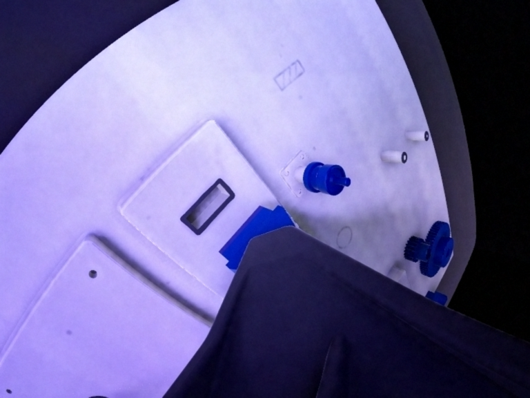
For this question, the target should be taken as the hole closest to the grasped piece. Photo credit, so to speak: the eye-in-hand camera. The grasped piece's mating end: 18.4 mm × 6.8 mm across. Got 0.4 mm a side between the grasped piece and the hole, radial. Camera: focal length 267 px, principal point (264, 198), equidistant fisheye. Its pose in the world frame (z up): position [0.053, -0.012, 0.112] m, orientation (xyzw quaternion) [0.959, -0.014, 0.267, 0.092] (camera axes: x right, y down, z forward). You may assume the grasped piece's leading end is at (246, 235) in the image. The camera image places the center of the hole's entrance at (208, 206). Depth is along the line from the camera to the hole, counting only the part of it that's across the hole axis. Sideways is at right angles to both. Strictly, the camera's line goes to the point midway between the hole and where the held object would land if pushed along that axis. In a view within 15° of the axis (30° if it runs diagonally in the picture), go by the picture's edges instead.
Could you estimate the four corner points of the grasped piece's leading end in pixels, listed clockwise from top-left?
(259, 205), (271, 219), (232, 264), (218, 251)
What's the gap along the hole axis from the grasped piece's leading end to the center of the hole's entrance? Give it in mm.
30.6 mm
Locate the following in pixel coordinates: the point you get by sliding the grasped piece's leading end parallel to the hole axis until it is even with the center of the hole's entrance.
(211, 212)
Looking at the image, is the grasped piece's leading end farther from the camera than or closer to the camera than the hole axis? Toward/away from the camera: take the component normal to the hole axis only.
farther
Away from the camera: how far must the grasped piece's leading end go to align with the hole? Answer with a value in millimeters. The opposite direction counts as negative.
-2.2
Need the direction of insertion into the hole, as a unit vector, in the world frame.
[0.00, 0.00, -1.00]
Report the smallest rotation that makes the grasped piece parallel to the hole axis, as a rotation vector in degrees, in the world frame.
[0, -1, 0]
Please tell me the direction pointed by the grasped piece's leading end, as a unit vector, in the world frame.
[-0.02, 0.01, -1.00]
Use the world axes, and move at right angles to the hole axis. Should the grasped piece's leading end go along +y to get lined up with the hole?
yes
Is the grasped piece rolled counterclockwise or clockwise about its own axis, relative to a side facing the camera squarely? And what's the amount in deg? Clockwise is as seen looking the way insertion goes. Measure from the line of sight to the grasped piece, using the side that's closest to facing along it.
clockwise, 12.0°
